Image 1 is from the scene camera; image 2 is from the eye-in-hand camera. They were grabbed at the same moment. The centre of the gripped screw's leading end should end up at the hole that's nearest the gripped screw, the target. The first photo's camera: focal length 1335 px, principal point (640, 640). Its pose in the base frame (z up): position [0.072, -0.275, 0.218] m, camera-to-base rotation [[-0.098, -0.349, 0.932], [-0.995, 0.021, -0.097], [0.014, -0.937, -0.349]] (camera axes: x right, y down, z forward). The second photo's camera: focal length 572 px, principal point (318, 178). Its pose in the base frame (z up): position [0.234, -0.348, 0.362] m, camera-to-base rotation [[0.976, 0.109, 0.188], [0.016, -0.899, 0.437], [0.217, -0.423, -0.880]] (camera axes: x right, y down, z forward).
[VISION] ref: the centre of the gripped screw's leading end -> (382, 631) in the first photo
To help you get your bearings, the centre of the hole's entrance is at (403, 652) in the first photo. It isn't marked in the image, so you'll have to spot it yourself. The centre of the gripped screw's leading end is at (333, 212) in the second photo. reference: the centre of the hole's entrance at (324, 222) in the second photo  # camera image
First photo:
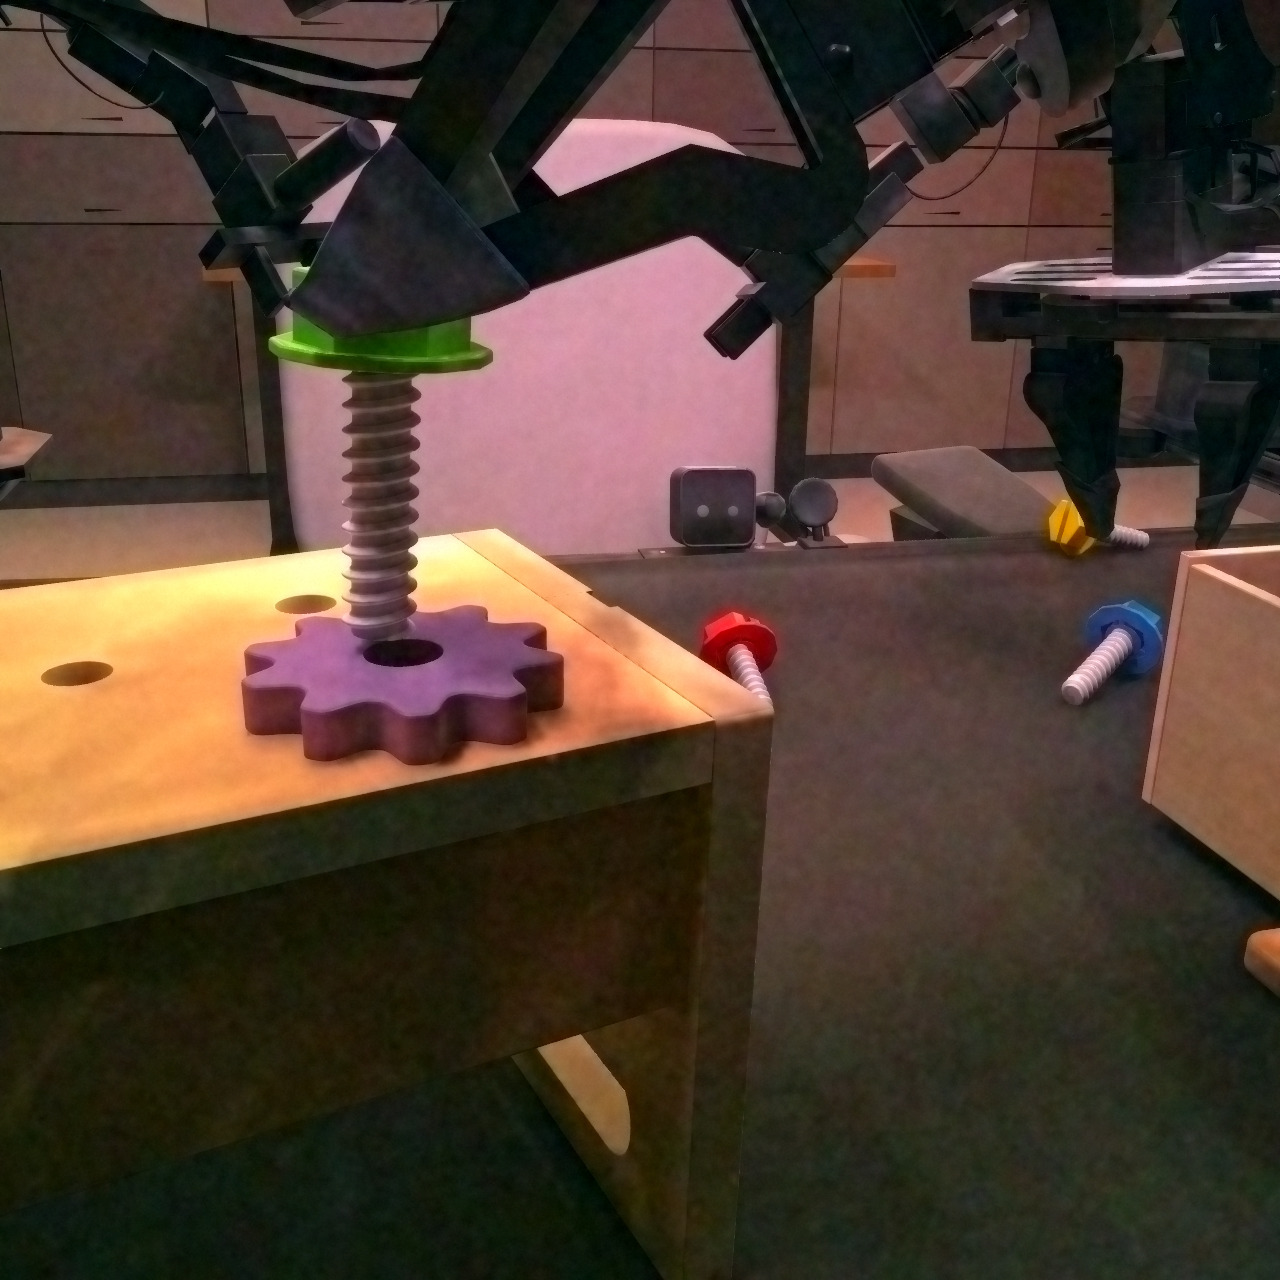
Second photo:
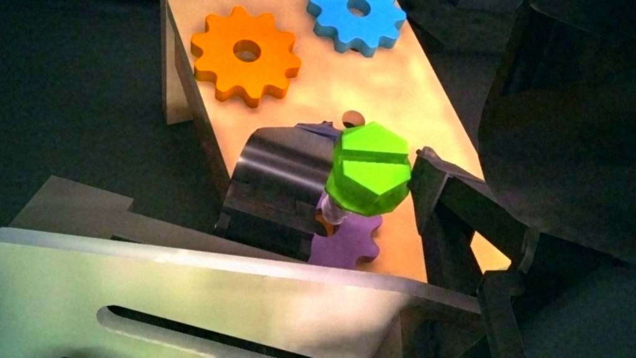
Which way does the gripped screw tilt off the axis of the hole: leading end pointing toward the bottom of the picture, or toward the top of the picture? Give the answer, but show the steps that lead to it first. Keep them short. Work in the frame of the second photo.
Leading end at (333, 212)
50 mm back along its center line: (369, 169)
If it were straight, that would be at (367, 160)
The difference has a component of 7.9 px toward the bottom of the picture
At about 2.51 px/mm, that's 7.9 / 2.51 = 3.1 mm
Its top leans asin(3.1 / 50) = 4° that way, so its leading end points toward the top of the picture
Answer: Up
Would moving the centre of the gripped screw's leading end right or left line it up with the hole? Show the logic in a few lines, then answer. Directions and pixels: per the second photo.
Leading end at (333, 212), hole at (324, 222)
Gap along the axis ≈ 2.5 mm
Pushed straight in, it lands at (332, 215)
Its miss has a component of 7.8 px right
Scale that way ≈ 2.24 px/mm
Offset = 7.8 / 2.24 = 3.5 mm
Answer: Left
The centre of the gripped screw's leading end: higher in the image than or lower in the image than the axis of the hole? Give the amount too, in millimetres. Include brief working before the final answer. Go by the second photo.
Leading end at (333, 212), hole at (324, 222)
Gap along the axis ≈ 2.5 mm
Pushed straight in, it lands at (332, 215)
Its miss has a component of 7.6 px toward the top of the picture
Scale that way ≈ 2.14 px/mm
Offset = 7.6 / 2.14 = 3.6 mm
Answer: Higher, 3.6 mm
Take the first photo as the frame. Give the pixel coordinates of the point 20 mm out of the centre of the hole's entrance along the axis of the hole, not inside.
(397, 538)
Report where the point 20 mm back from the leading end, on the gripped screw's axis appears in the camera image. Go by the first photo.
(384, 517)
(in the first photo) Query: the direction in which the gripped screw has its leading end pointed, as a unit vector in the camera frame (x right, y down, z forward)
[-0.08, 0.94, 0.33]
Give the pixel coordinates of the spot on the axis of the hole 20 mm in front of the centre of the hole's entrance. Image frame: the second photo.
(335, 204)
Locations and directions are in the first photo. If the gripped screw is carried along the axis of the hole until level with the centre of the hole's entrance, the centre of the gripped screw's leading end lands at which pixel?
(383, 645)
